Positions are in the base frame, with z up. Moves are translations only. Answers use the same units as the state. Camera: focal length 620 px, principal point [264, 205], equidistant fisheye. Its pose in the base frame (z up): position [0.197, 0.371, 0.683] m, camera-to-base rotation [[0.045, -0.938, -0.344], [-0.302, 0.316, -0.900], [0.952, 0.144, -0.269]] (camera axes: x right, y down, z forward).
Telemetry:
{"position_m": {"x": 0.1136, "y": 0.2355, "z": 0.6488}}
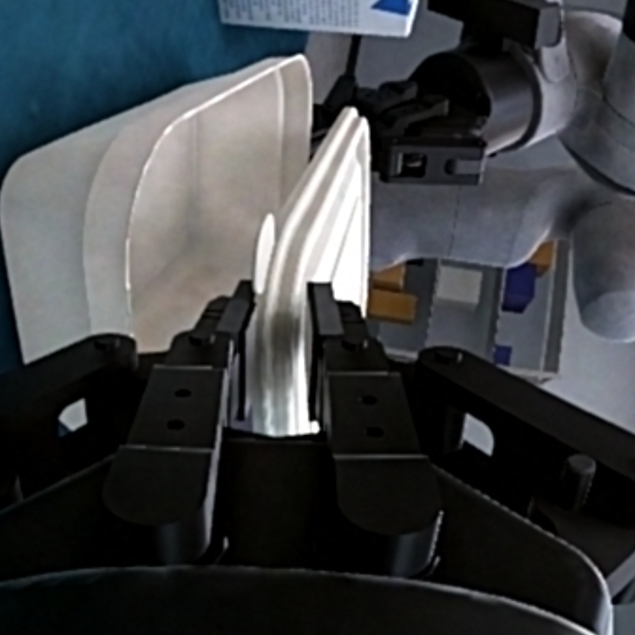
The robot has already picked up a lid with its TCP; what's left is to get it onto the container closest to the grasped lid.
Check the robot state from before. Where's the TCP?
{"x": 0.1136, "y": 0.2355, "z": 0.6488}
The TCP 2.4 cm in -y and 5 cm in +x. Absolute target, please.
{"x": 0.1636, "y": 0.2115, "z": 0.6488}
